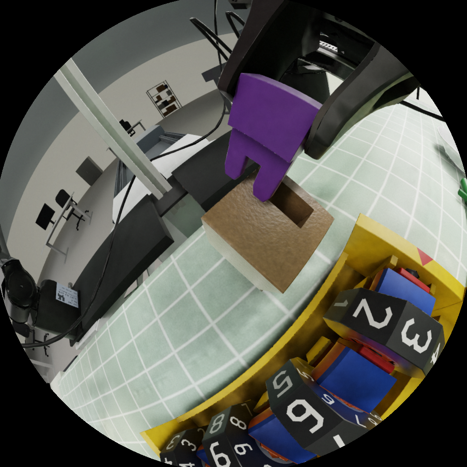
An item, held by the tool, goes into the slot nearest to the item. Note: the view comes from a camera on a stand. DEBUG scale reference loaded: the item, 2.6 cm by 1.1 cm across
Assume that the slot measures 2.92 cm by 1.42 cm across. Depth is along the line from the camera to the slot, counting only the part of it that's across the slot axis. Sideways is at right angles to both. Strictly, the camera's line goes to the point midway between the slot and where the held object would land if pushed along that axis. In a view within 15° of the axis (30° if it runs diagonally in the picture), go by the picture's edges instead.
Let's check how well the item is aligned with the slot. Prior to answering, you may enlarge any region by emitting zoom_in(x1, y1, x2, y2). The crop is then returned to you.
zoom_in(180, 10, 410, 240)
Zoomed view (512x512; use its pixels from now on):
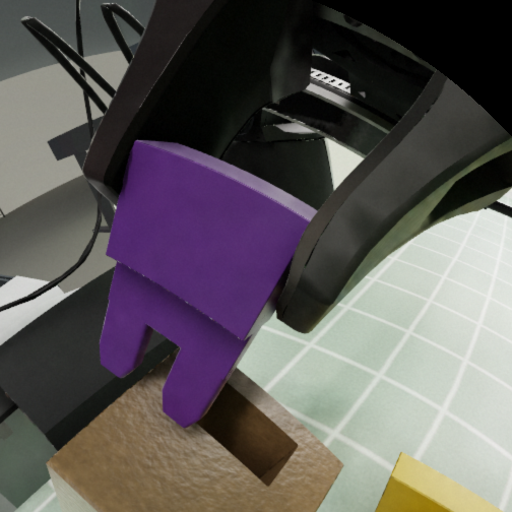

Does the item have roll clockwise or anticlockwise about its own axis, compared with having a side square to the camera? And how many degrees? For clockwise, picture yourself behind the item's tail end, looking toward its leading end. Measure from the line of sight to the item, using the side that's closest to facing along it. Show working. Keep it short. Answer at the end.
Across its leading end, its midline runs from (102, 360) to (190, 427)
Square to the camera, that would run from (91, 371) to (198, 413)
So it's rolled about 22° clockwise
So: Clockwise, 22 degrees

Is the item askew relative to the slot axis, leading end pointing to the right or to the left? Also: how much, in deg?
Left, 3 degrees

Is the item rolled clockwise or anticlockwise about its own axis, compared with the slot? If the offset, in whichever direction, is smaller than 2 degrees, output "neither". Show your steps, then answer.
Across its leading end, its midline runs from (102, 360) to (190, 427)
Matched to the slot, that would run from (103, 359) to (189, 428)
So it's rolled about 1° anticlockwise
So: neither

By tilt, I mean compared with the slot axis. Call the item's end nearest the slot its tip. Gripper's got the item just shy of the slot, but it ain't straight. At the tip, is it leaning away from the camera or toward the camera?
Toward

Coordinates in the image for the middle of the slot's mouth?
(235, 421)

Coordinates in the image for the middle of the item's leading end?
(145, 391)

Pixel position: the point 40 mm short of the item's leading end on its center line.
(217, 213)

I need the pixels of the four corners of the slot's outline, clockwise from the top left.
(165, 397), (203, 363), (298, 445), (268, 487)

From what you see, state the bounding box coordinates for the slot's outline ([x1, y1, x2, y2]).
[165, 363, 298, 487]

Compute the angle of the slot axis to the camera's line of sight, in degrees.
36 degrees

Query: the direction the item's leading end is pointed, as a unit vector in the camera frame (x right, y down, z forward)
[-0.20, 0.42, 0.88]

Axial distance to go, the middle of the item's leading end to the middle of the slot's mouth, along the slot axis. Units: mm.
3.1 mm

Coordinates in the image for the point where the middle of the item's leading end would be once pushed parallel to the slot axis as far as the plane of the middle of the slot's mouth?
(143, 399)

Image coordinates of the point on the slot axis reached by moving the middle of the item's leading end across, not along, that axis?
(240, 414)
